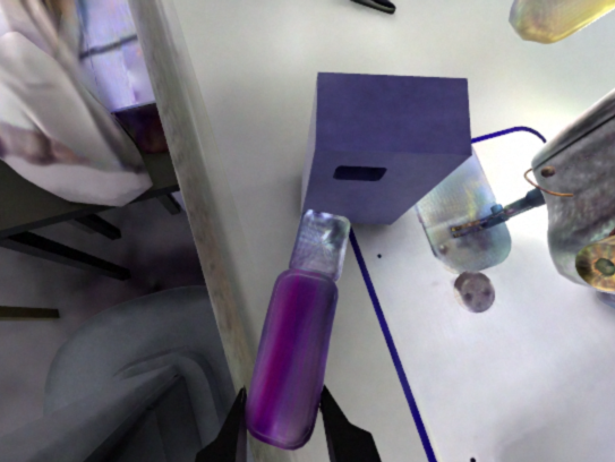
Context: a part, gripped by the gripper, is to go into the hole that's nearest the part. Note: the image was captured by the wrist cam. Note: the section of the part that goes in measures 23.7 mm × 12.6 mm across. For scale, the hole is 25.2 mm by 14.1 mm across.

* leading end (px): [325, 216]
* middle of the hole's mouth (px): [359, 173]
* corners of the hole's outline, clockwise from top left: [337, 165], [388, 167], [379, 181], [331, 179]
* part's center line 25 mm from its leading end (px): [315, 265]
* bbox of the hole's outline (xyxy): [331, 165, 388, 181]
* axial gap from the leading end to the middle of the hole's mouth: 26.0 mm
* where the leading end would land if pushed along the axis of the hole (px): [327, 167]
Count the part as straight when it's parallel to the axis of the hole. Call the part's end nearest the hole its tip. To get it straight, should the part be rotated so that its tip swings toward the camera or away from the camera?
Toward the camera
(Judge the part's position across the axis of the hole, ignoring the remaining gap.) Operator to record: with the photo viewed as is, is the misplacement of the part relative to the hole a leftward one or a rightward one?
Leftward
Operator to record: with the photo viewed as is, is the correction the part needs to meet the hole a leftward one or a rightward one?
Rightward
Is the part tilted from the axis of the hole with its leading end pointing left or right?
right
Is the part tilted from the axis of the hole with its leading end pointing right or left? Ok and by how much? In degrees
9° right
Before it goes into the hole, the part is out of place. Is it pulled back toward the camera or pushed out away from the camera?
Pulled back
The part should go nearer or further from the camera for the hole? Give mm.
Further, 8.5 mm.
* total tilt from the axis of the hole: 12°
